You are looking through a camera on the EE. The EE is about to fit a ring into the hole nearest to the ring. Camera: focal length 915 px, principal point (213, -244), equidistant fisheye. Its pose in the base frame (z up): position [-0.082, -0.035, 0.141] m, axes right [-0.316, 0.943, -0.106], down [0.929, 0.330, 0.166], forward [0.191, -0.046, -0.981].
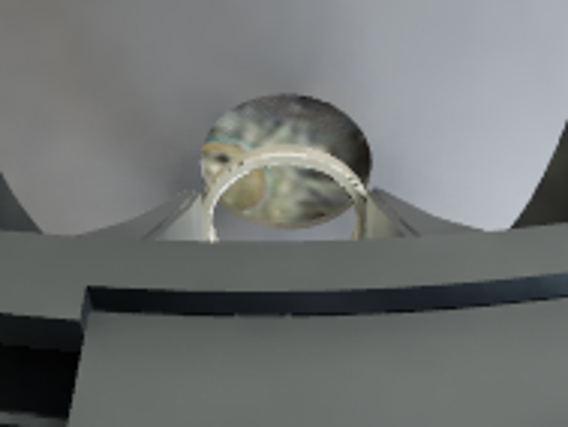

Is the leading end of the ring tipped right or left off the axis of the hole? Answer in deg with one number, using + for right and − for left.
-2

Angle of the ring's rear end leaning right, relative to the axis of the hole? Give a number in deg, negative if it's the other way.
2

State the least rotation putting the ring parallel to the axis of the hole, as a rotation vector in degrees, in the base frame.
[0, 6, 0]

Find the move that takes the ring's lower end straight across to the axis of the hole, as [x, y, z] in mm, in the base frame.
[-7.6, -2.6, 0.0]

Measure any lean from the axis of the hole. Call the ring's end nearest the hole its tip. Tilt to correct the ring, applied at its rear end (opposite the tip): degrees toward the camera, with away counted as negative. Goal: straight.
-5°

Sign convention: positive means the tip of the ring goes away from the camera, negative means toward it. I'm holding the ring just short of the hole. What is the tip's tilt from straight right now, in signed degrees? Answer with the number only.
5

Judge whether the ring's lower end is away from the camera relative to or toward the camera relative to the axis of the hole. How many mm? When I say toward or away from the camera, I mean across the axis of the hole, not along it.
8.0 mm away

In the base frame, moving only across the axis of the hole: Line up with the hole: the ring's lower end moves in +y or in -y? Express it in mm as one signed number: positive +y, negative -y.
-2.6
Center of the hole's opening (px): (286, 165)
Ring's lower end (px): (283, 216)
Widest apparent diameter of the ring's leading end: 171 px
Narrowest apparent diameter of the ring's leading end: 137 px
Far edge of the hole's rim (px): (281, 230)
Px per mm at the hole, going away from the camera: 4.5
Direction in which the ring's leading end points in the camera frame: [0.07, -0.07, 0.99]
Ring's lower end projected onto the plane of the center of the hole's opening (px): (285, 200)
